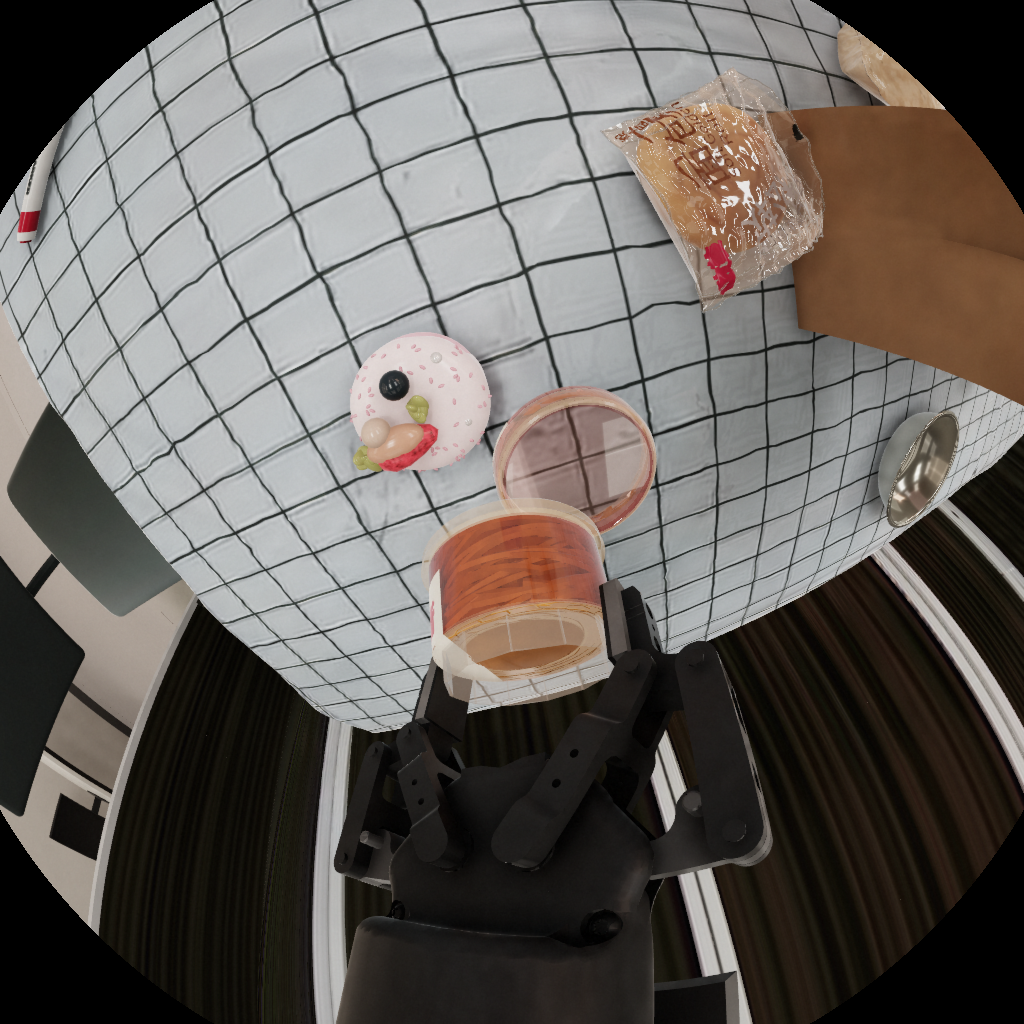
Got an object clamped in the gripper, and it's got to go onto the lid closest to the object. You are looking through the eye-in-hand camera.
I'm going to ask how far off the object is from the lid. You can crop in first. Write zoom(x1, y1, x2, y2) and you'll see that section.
zoom(250, 270, 770, 790)
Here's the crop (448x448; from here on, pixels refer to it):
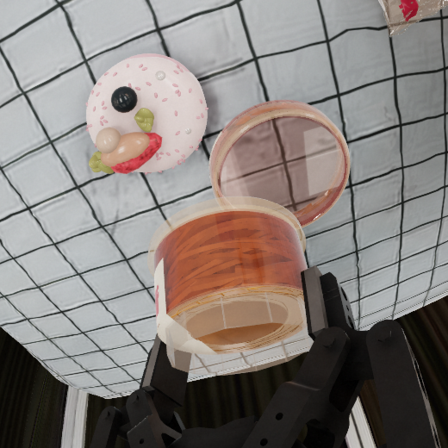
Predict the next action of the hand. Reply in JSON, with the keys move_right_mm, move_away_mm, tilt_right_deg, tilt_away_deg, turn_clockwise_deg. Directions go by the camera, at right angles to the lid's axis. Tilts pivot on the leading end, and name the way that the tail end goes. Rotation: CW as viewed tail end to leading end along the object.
{"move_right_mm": 40.5, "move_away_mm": -25.1, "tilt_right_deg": 2, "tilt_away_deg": -11, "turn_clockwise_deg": 0}
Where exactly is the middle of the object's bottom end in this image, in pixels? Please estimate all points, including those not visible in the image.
[226, 249]
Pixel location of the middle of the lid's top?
[285, 178]
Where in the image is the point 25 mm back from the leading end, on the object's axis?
[233, 290]
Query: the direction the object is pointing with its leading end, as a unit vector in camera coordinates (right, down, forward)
[-0.13, -0.73, 0.67]
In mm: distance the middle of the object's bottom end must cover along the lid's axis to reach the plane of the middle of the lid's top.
10.7 mm
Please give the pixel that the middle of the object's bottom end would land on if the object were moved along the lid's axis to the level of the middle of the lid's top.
[224, 236]
